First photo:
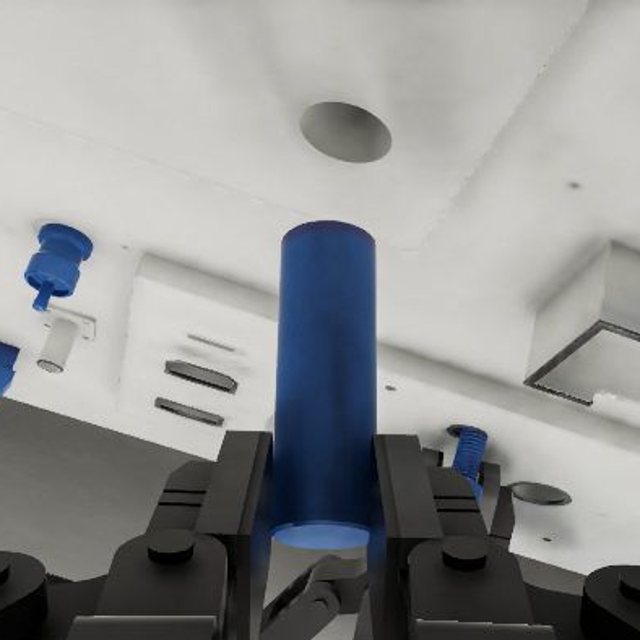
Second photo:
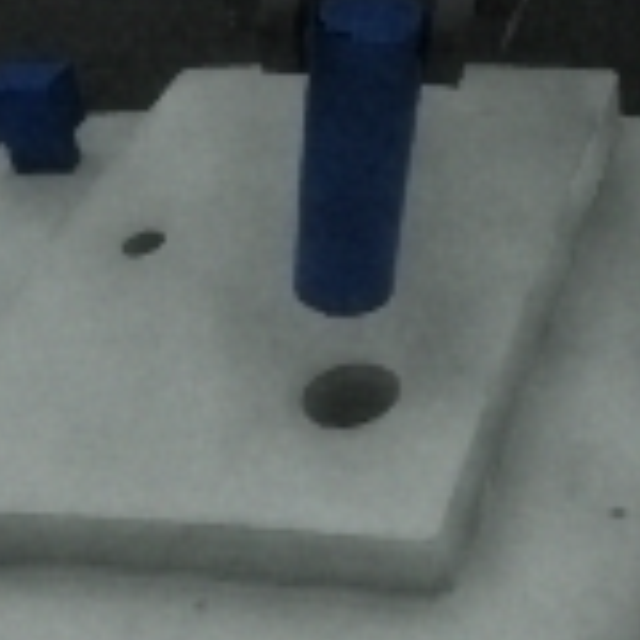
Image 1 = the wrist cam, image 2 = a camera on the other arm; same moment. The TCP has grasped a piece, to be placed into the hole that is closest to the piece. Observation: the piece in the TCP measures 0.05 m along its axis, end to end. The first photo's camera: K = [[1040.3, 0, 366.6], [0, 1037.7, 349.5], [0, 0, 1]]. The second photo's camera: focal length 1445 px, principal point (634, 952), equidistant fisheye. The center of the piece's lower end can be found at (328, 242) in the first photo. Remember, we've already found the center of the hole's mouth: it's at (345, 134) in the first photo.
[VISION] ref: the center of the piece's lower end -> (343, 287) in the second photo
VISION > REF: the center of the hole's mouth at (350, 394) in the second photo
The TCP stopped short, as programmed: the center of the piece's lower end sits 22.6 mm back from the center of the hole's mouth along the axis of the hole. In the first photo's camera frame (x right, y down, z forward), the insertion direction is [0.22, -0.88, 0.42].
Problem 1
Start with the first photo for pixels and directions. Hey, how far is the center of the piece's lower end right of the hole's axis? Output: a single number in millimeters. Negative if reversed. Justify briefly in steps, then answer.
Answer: Leading end at (328, 242), hole at (345, 134)
Gap along the axis ≈ 22.6 mm
Pushed straight in, it lands at (359, 136)
Its miss has a component of 13.8 px right
Scale that way ≈ 5.65 px/mm
Offset = 13.8 / 5.65 = 2.4 mm
Final answer: 2.4
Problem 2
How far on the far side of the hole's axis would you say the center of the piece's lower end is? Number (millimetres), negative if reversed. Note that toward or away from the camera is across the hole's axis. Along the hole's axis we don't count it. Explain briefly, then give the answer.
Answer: The first photo: leading end at (328, 242), hole at (345, 134)
The second photo: leading end at (343, 287), hole at (350, 394)
Let g be the gap along the axis, d the offset away from the first photo's camera, and s the offset to the right in the first photo
s ≈ 2.5 mm
In the first photo it looks 18.0 mm out along the axis: 0.81 g + 0.58 d = 18.0
In the second photo it looks 17.2 mm out along the axis: 0.77 g - 0.6 d - 0.22 s = 17.2
Solving: g = 22.6 mm, d = -0.6 mm
Final answer: -0.6
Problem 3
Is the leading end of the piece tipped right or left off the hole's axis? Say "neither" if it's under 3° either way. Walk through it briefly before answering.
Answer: Leading end at (328, 242)
50 mm back along its center line: (322, 535)
If it were straight, that would be at (247, 524)
The difference has a component of 74.6 px right
At about 6.73 px/mm, that's 74.6 / 6.73 = 11.1 mm
Its back end leans asin(11.1 / 50) = 13° that way, so its leading end points left
Final answer: Left
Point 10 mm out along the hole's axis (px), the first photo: (332, 179)
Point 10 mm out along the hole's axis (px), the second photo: (340, 349)
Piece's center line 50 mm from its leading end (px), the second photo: (370, 14)
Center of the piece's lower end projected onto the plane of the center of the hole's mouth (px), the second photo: (365, 391)
